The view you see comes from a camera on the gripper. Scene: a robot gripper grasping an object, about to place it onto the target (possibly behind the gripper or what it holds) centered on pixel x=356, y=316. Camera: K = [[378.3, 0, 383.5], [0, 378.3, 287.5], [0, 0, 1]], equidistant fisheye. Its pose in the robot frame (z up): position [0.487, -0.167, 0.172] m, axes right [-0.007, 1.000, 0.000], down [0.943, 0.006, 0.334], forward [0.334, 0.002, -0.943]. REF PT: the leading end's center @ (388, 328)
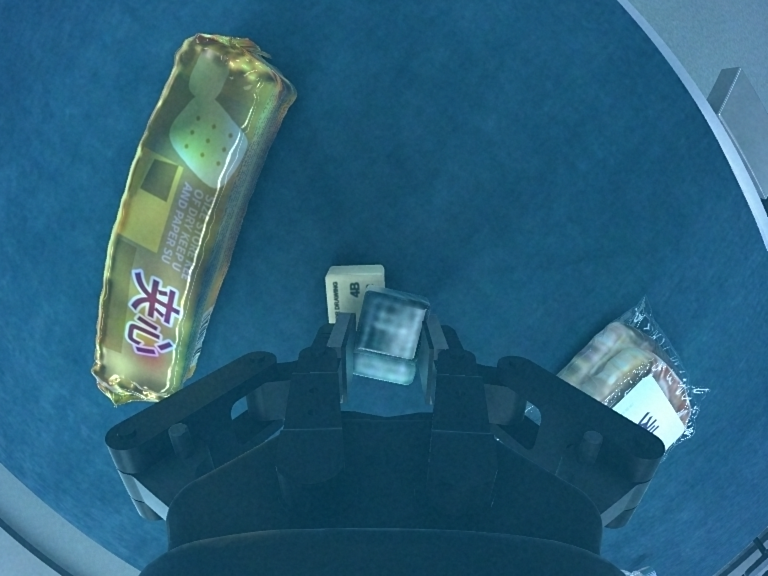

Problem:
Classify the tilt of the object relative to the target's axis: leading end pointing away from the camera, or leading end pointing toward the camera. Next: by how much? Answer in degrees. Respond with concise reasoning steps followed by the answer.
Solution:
If it were straight, the object would be seen about 26° from end-on
It's seen about 17° from end-on
Its rear end leans 26 - 17 = 9° toward the camera, so its leading end points away from the camera
=> away, 9 deg

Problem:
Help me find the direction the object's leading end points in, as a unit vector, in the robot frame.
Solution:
[0.15, 0.01, -0.99]

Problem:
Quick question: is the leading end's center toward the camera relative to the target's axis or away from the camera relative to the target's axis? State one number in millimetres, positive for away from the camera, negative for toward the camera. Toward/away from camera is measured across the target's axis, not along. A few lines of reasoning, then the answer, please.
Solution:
Leading end at (388, 328), target at (356, 316)
Gap along the axis ≈ 6.1 mm
Pushed straight on, it lands at (388, 322)
Its miss has a component of 3.9 px away from the camera
Scale that way ≈ 2.02 px/mm
Offset = 3.9 / 2.02 = 1.9 mm
=> +1.9

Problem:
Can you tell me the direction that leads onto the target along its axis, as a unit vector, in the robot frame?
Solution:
[0.00, 0.00, -1.00]

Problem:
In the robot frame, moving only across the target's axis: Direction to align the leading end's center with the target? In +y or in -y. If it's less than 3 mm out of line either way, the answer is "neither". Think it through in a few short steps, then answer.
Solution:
Move right ≈ -14.8 mm, along [0.07, 1.00, 0.00]
Move away from the camera ≈ -1.9 mm, along [1.00, -0.07, 0.00]
y: -14.8 × 1.0 + -1.9 × -0.07 = -14.7 mm
=> -y

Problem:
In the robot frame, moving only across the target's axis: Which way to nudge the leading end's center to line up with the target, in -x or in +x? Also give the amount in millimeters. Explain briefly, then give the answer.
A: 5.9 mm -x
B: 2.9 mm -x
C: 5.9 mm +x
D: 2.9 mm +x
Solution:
Move right ≈ -14.8 mm, along [0.07, 1.00, 0.00]
Move away from the camera ≈ -1.9 mm, along [1.00, -0.07, 0.00]
x: -14.8 × 0.07 + -1.9 × 1.0 = -2.9 mm
=> B

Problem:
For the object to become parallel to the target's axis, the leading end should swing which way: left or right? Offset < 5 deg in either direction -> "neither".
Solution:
neither

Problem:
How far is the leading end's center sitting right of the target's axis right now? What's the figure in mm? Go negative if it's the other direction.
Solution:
+14.8

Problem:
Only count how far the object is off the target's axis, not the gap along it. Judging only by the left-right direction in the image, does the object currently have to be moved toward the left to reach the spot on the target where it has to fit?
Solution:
Yes

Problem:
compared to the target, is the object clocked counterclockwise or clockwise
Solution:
clockwise

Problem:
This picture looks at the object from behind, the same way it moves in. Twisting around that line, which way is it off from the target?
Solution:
Clockwise.
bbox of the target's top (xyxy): [324, 274, 385, 355]
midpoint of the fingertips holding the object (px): (387, 341)
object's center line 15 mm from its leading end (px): (389, 339)
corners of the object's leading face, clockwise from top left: (367, 283), (428, 296), (409, 371), (350, 358)
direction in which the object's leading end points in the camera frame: [0.01, -0.18, 0.98]
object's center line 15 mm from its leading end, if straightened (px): (389, 344)
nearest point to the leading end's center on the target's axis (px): (355, 322)
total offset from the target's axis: 14.9 mm
